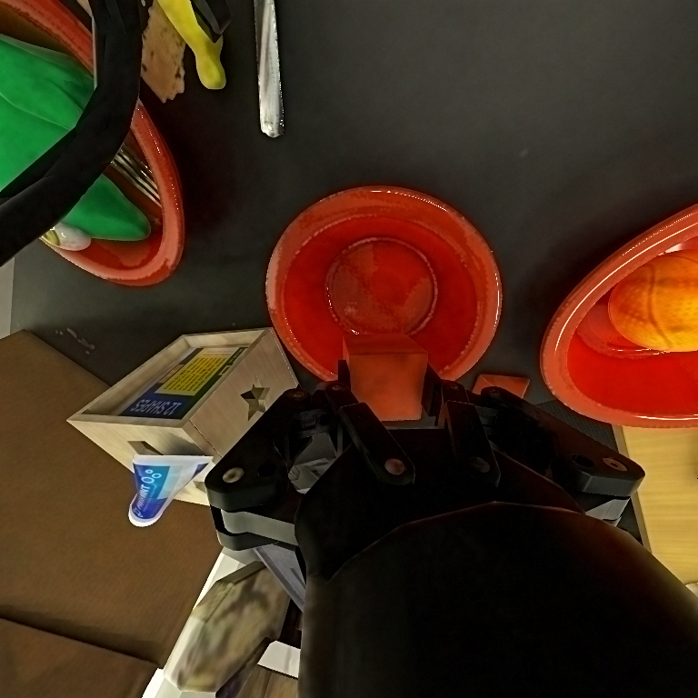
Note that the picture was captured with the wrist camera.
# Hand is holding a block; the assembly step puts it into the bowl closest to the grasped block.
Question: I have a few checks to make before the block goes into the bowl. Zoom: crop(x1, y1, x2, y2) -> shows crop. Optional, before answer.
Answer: crop(130, 70, 540, 480)
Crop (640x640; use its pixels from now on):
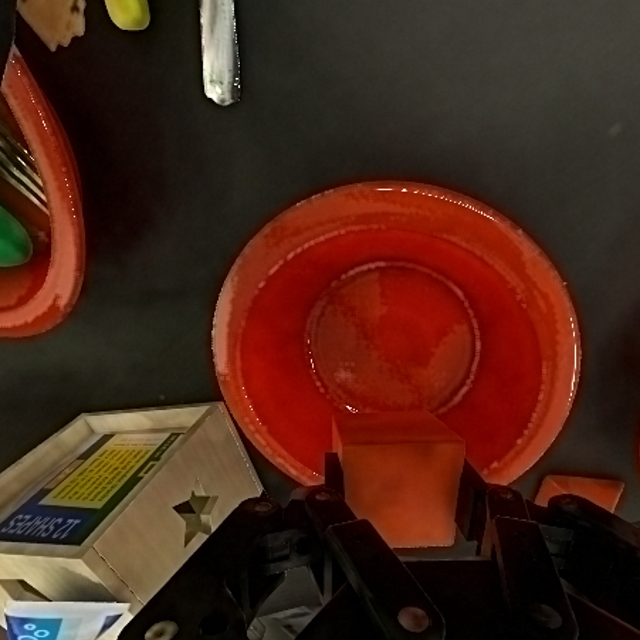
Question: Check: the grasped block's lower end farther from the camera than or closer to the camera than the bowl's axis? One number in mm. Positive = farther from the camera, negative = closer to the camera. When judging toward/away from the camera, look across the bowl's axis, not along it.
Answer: 23.1
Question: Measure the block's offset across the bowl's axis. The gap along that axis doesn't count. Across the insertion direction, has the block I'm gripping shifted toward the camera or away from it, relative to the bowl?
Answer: It has shifted away from the camera.
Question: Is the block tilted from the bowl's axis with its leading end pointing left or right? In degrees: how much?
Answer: Left, 12.6 degrees
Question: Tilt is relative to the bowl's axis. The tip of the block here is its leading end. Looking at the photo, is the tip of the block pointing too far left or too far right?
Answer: It's pointing too far left.
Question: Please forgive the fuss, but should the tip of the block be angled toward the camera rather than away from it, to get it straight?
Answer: Yes
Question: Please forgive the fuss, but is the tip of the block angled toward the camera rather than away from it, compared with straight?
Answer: No
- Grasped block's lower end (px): [379, 456]
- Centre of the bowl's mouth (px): [375, 393]
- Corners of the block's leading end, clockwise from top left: [332, 412], [429, 410], [422, 496], [333, 499]
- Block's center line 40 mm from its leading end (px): [393, 498]
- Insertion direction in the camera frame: [0.22, -0.60, 0.77]
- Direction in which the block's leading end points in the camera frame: [-0.05, -0.37, 0.93]
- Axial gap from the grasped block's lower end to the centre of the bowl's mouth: 18.9 mm
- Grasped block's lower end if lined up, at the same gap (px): [369, 415]
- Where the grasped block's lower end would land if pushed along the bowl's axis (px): [384, 433]
